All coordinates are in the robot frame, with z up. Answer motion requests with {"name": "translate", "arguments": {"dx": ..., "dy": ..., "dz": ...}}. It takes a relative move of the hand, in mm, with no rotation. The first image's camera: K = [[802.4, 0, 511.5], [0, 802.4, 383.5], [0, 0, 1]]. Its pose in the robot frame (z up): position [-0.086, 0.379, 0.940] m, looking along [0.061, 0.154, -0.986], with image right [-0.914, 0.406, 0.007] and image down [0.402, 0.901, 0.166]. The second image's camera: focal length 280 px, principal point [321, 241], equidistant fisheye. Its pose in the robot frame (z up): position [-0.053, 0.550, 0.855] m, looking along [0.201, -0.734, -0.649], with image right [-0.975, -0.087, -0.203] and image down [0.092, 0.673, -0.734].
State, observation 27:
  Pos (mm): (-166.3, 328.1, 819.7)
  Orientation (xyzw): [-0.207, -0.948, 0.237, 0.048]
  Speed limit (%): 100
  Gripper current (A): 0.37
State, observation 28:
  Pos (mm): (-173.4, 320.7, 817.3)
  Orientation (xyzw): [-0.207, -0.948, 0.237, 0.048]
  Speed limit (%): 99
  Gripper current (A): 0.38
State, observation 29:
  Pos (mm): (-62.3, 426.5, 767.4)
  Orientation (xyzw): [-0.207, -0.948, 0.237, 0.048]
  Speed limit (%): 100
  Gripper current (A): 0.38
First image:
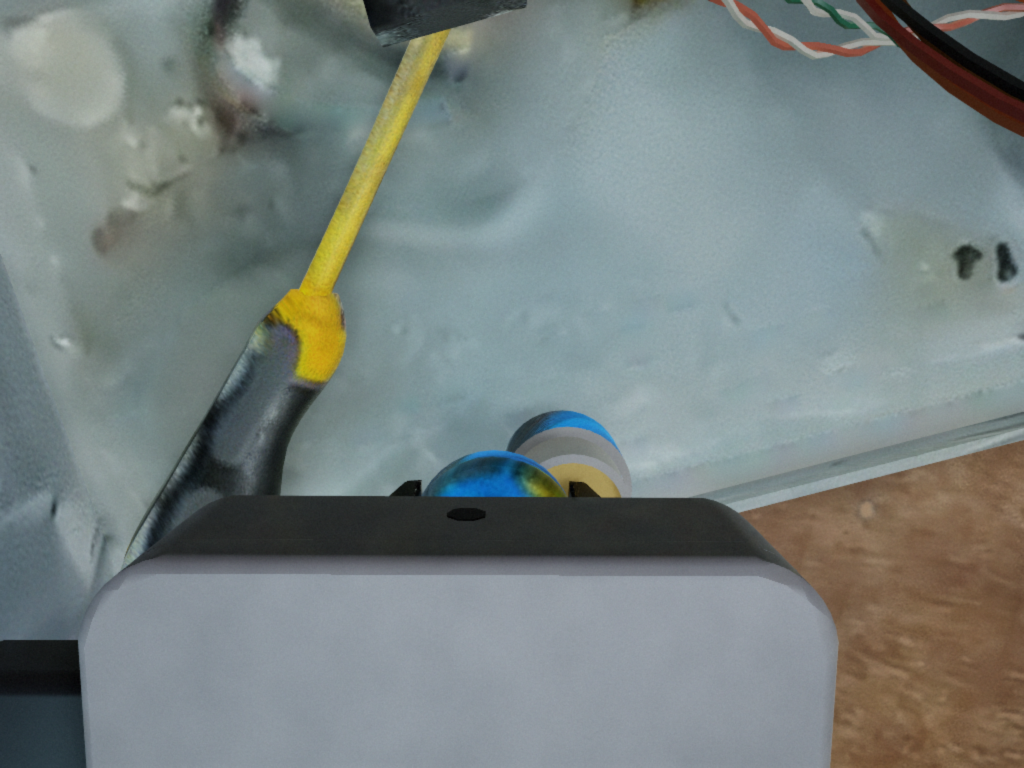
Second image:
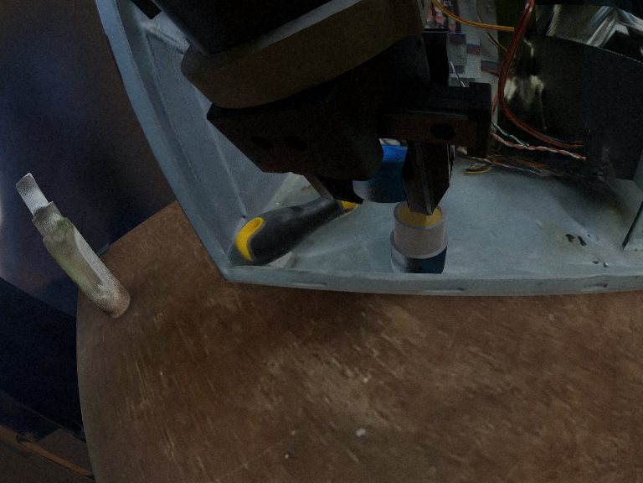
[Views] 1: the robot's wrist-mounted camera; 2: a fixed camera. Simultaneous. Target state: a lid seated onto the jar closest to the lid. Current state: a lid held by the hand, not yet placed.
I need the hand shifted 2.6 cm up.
{"name": "translate", "arguments": {"dx": 0.0, "dy": 0.0, "dz": 26.0}}
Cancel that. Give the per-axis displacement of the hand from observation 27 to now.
(104.0, 98.4, -52.3)
